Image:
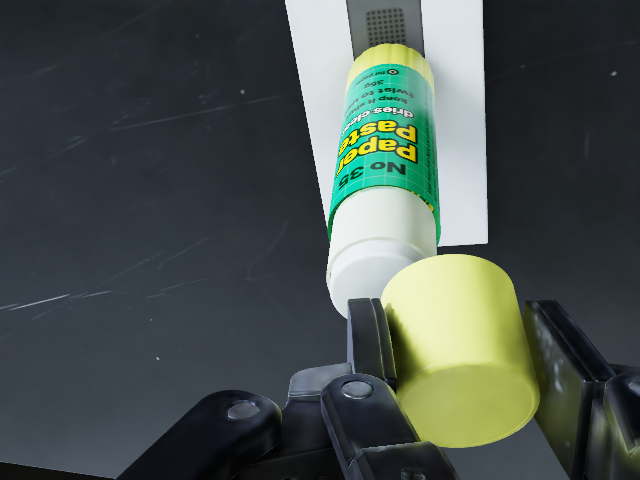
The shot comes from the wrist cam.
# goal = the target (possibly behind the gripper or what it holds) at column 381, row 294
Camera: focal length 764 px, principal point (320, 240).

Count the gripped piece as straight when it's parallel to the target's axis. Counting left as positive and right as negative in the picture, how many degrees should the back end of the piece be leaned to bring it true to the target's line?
5.0°

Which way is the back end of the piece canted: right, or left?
It's canted right.

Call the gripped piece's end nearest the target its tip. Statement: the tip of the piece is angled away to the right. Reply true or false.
false

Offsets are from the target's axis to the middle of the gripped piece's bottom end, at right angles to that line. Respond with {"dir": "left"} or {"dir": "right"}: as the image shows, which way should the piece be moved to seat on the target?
{"dir": "left"}

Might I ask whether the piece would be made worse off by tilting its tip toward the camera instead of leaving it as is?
Yes

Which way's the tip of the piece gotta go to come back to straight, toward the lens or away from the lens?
Away

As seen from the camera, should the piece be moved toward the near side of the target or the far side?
far

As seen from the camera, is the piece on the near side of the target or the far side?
near
